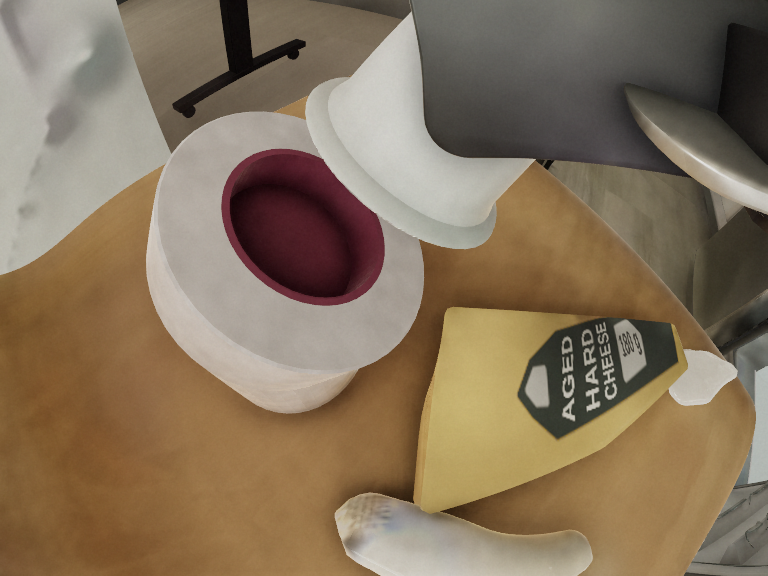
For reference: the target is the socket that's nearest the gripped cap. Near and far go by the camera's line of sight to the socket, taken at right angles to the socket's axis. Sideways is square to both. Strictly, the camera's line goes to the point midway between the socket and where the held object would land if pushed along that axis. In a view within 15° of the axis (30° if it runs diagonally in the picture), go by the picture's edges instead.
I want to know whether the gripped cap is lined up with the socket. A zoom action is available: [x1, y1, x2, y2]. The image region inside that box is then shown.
[190, 0, 620, 430]
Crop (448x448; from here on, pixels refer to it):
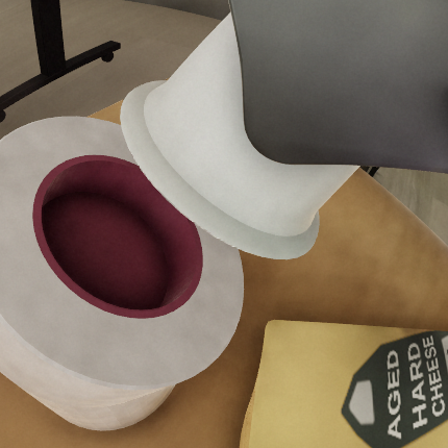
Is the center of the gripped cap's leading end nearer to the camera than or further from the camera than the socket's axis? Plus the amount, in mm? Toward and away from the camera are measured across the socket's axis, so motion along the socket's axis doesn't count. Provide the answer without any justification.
4.4 mm nearer
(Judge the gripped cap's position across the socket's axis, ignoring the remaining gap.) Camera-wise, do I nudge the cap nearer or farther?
farther
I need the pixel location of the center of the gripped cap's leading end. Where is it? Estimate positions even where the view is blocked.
(229, 160)
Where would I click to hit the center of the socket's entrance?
(126, 227)
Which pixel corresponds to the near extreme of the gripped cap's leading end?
(180, 216)
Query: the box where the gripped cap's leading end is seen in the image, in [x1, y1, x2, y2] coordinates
[118, 84, 315, 261]
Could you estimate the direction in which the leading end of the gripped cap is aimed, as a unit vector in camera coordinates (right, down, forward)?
[-0.54, 0.44, 0.71]
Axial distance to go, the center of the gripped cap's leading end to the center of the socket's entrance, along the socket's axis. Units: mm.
33.1 mm
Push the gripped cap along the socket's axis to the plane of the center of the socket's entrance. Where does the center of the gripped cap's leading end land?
(132, 253)
